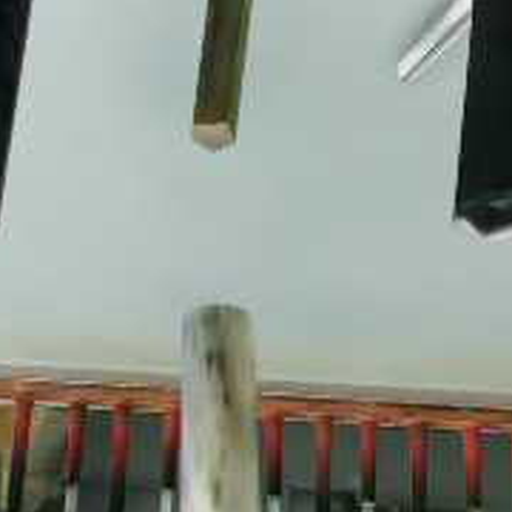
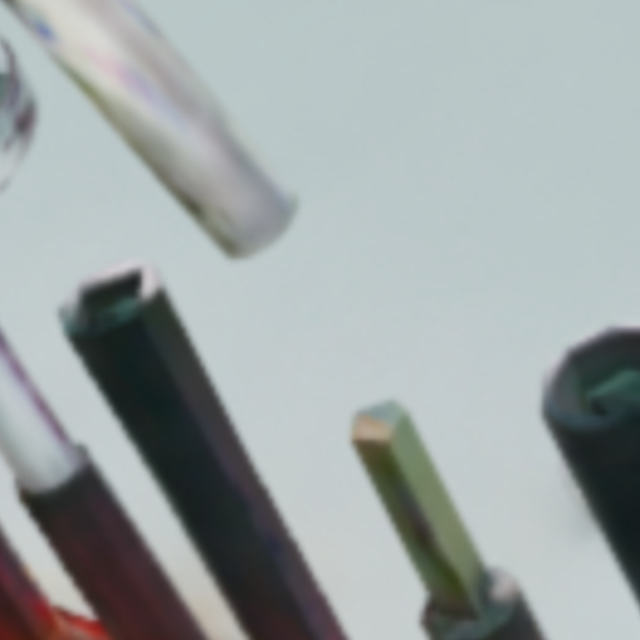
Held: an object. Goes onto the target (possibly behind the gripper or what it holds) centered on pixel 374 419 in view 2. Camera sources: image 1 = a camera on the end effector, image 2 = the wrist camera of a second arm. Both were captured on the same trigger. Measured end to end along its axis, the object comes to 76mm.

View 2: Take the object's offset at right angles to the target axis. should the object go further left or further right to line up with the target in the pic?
further right
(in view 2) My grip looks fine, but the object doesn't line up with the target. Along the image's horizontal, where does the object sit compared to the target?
To the left of it.
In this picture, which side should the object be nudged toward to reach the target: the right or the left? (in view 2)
It should be nudged toward the right.
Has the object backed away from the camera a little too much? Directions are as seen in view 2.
Yes
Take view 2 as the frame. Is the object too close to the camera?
No.
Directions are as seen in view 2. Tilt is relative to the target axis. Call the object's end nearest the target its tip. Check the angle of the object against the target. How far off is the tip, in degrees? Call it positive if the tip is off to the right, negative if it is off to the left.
+11°
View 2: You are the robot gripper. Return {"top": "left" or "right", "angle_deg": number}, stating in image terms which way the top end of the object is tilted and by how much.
{"top": "left", "angle_deg": 11}
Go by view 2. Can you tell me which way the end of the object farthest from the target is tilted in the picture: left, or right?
Left
